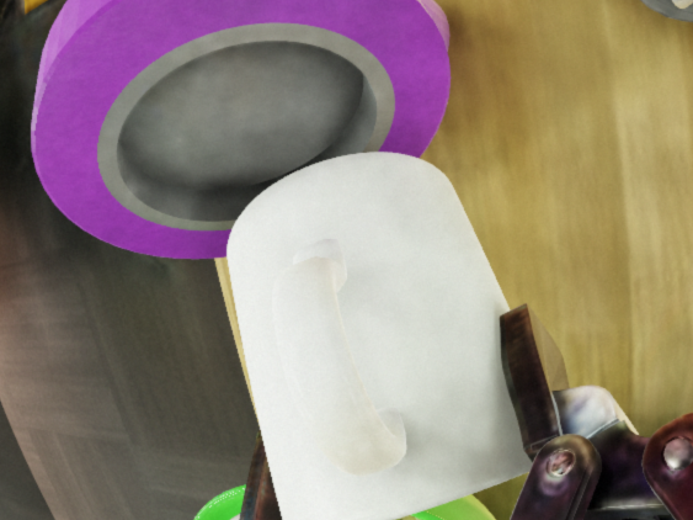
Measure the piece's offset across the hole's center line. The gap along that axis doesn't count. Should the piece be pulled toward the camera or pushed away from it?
pulled
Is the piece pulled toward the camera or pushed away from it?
pushed
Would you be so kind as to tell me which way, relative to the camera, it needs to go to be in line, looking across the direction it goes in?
Toward the camera
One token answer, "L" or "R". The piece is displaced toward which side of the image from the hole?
R
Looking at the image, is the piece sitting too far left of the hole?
No
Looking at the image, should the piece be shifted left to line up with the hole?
Yes
